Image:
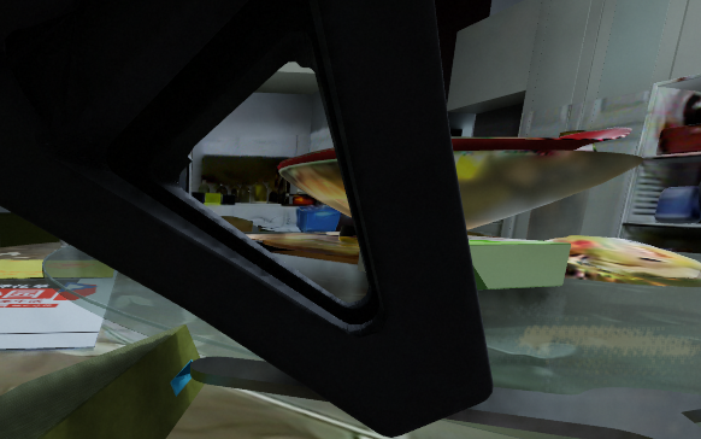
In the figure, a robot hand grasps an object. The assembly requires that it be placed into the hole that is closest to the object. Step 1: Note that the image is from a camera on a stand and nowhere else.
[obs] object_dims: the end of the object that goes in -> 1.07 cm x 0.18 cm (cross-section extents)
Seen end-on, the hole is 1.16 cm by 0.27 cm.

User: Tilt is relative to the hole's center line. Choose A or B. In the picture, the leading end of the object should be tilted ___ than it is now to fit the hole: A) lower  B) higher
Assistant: A

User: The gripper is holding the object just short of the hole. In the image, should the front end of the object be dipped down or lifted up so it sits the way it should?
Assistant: down

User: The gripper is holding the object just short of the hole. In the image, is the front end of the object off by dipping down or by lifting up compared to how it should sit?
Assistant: up

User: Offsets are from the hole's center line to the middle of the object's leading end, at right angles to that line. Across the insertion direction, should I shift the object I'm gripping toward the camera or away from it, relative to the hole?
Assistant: I should shift it away from the camera.

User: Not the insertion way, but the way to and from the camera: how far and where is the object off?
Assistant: 7 mm too close to the camera

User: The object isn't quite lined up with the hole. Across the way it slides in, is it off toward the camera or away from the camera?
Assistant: toward

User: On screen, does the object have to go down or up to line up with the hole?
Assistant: Down

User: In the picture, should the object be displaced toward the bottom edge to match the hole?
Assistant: Yes

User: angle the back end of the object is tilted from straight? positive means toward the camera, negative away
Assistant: -5°

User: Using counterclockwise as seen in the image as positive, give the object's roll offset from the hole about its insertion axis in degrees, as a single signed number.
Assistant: -4

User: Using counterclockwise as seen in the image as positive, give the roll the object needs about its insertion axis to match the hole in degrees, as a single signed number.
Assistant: 4

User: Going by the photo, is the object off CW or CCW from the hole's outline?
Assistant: It's off 4° CW.
